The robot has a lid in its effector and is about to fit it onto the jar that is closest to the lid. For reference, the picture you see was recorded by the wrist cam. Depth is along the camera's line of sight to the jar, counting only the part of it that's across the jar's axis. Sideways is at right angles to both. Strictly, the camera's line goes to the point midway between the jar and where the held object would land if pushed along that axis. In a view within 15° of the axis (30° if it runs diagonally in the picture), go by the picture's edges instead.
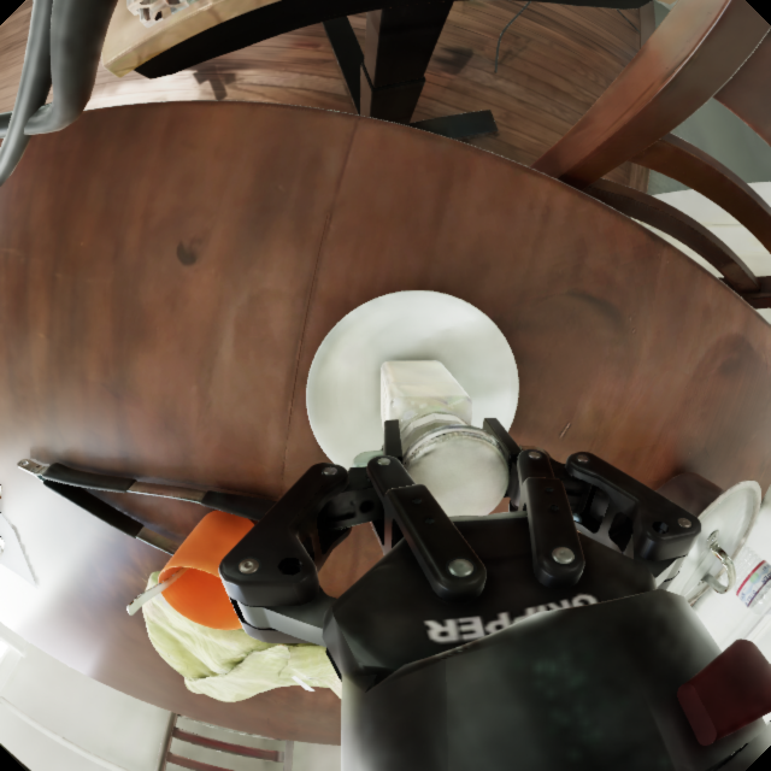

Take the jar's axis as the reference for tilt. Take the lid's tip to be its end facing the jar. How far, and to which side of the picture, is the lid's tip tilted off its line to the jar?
3° to the right

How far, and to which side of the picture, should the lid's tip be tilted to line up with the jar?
3° to the left

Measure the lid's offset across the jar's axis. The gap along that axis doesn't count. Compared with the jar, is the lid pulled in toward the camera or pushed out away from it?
Pulled in

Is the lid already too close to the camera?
Yes

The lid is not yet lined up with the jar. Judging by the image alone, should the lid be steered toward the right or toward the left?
Toward the left
